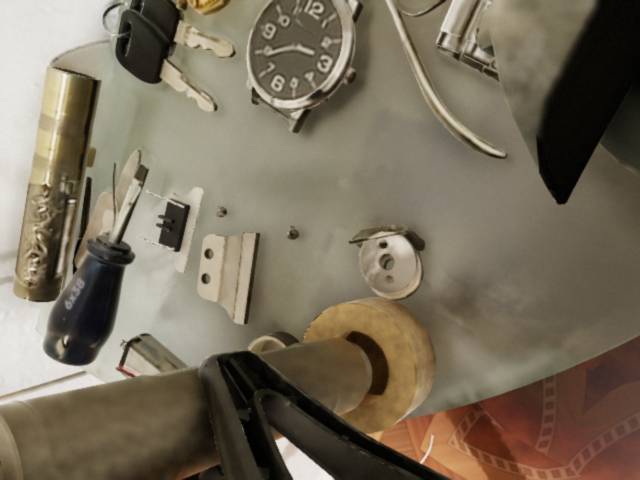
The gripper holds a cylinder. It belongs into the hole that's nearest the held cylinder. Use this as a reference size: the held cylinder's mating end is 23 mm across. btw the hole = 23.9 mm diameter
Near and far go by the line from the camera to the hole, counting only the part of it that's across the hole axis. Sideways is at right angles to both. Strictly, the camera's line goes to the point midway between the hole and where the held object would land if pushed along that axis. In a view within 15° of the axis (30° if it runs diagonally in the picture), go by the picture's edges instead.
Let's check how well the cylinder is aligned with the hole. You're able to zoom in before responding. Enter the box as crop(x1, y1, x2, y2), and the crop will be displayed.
crop(90, 180, 390, 480)
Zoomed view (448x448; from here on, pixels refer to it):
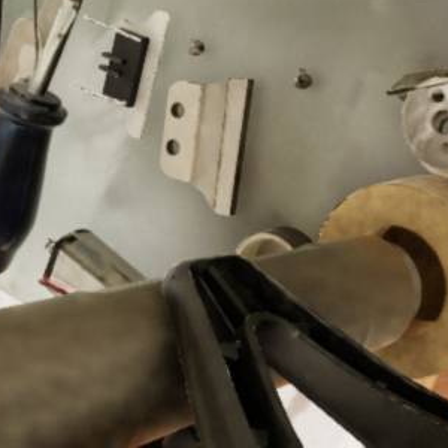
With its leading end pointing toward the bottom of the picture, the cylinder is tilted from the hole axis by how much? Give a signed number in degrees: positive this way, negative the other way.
+4
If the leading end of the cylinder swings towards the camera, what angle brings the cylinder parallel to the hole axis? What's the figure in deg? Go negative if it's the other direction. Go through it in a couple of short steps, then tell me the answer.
Leading end at (384, 285)
50 mm back along its center line: (215, 336)
If it were straight, that would be at (239, 352)
The difference has a component of 17.6 px further from the camera
At about 4.75 px/mm, that's 17.6 / 4.75 = 3.7 mm
Its tail end leans asin(3.7 / 50) = 4° that way, so its leading end points nearer to the camera
So: -4
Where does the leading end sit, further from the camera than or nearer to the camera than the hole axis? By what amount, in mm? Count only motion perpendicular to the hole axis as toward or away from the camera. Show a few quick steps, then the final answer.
Leading end at (384, 285), hole at (394, 281)
Gap along the axis ≈ 1.3 mm
Pushed straight in, it lands at (386, 283)
Its miss has a component of 7.8 px further from the camera
Scale that way ≈ 4.05 px/mm
Offset = 7.8 / 4.05 = 1.9 mm
So: further, 1.9 mm
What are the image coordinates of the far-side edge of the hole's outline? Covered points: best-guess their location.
(351, 301)
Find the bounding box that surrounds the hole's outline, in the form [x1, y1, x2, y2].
[345, 225, 446, 337]
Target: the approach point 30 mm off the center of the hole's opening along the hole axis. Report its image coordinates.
(319, 316)
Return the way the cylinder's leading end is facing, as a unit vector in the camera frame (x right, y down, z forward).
[0.59, 0.02, 0.81]
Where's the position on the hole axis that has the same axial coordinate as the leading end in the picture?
(391, 282)
